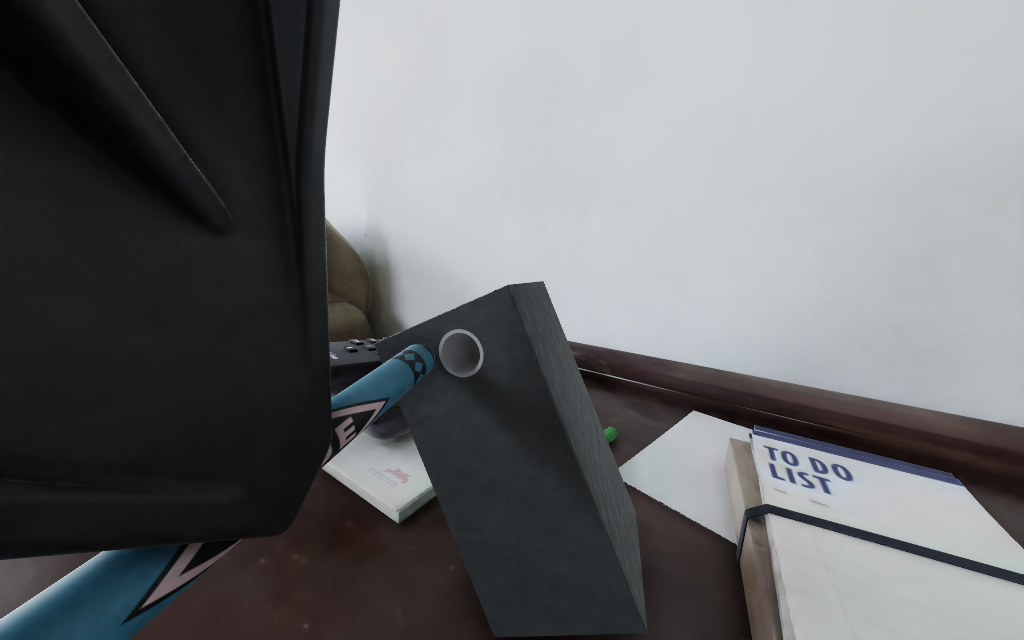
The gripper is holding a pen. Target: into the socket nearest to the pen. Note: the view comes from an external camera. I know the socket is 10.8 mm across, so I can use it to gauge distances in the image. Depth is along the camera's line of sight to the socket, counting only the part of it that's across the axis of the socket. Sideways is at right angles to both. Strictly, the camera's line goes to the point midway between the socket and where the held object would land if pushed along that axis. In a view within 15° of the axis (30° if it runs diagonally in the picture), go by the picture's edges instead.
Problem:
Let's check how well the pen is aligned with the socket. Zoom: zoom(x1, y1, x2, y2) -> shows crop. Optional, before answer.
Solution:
zoom(310, 250, 520, 460)
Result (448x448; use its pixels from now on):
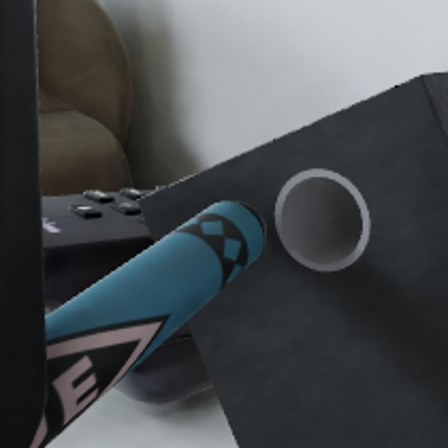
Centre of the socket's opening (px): (321, 220)
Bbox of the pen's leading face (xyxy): [220, 196, 272, 249]
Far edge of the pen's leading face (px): (225, 233)
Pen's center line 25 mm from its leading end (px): (96, 339)
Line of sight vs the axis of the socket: 30 deg
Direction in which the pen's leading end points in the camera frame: [0.26, -0.30, 0.92]
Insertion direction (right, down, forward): [0.30, -0.14, 0.94]
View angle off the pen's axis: 39 deg
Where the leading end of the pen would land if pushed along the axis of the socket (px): (263, 216)
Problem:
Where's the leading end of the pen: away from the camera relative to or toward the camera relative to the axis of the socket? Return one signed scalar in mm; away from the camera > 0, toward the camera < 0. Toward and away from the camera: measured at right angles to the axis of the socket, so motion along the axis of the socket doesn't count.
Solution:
+7.1
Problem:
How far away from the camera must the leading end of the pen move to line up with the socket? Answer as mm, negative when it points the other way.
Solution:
-7.1
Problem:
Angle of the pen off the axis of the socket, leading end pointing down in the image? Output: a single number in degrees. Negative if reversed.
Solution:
-9
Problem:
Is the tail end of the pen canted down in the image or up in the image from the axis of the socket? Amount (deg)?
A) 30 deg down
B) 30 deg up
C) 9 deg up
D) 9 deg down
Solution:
D
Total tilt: 10 deg
